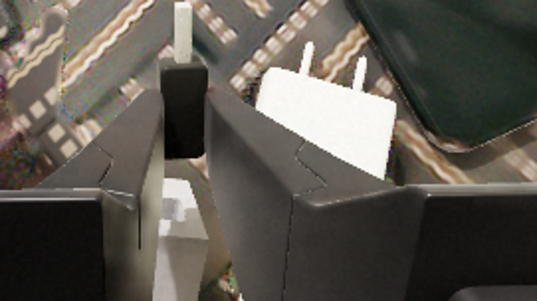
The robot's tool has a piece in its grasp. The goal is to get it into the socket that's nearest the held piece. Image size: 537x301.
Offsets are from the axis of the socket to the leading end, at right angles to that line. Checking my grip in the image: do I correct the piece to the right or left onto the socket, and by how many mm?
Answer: Left, 3.1 mm
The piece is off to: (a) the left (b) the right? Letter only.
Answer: b
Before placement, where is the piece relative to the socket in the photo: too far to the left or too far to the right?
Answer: It's too far to the right.
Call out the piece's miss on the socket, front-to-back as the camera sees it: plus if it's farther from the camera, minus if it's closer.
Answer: -8.8 mm
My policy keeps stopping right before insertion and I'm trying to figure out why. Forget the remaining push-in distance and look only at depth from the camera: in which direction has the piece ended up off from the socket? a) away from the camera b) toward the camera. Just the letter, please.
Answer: b
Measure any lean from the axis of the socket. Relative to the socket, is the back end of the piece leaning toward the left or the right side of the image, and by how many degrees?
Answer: Toward the left side, 8.6 degrees
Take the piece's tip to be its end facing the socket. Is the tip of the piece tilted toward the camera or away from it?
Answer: away
